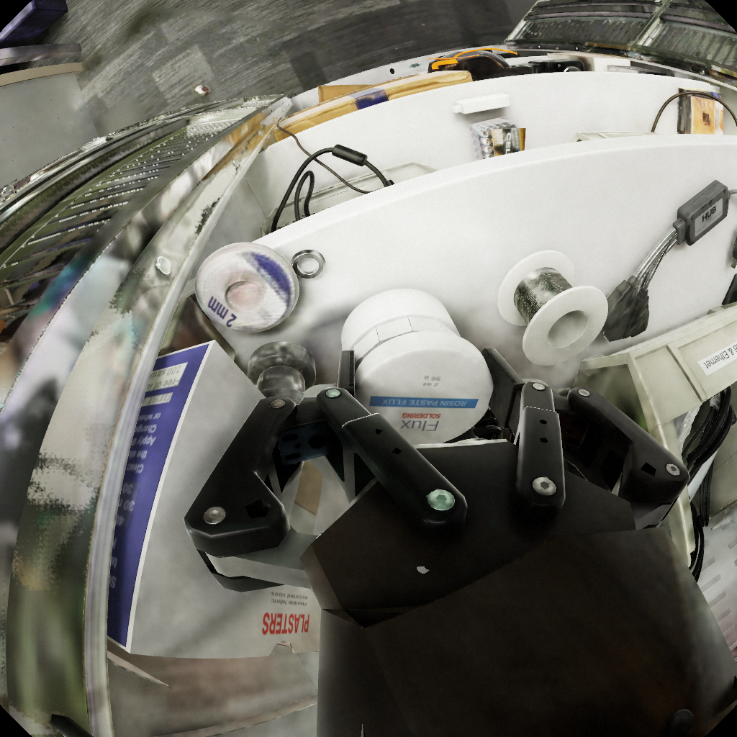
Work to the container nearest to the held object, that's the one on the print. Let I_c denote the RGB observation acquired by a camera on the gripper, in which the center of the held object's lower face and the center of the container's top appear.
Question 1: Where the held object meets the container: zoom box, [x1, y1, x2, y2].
[330, 280, 540, 490]
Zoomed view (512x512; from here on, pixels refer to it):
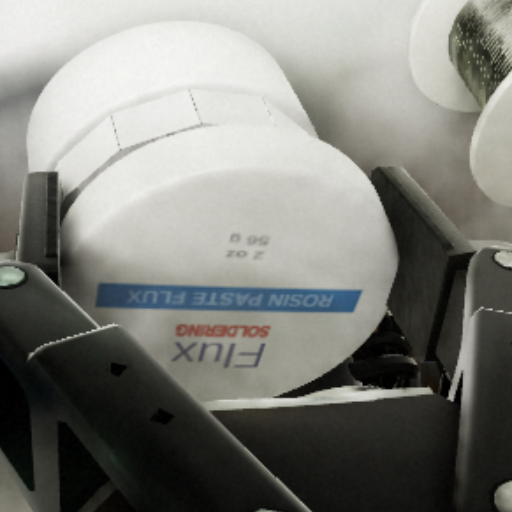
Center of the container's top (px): (192, 231)
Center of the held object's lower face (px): (221, 258)
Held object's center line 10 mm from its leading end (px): (229, 296)
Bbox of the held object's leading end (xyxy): [52, 120, 382, 363]
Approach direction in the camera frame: [-0.15, -0.73, 0.66]
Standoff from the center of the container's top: 9.5 mm
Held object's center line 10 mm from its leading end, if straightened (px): (234, 299)
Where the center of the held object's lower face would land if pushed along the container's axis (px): (209, 221)
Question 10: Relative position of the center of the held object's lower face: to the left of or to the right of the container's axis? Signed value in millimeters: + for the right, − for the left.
3.6
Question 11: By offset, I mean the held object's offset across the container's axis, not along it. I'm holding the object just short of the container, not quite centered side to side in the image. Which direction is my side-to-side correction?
Leftward.
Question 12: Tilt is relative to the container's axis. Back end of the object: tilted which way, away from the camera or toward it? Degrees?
Toward the camera, 9°
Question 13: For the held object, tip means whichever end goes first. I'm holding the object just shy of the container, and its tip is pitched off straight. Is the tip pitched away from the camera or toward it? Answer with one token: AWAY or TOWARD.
AWAY
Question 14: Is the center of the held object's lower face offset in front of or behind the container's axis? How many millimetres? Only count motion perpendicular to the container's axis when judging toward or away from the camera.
In front, 1.4 mm
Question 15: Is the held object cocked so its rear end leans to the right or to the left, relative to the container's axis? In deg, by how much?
Left, 4°
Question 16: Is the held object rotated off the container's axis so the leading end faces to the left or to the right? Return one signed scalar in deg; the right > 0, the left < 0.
4
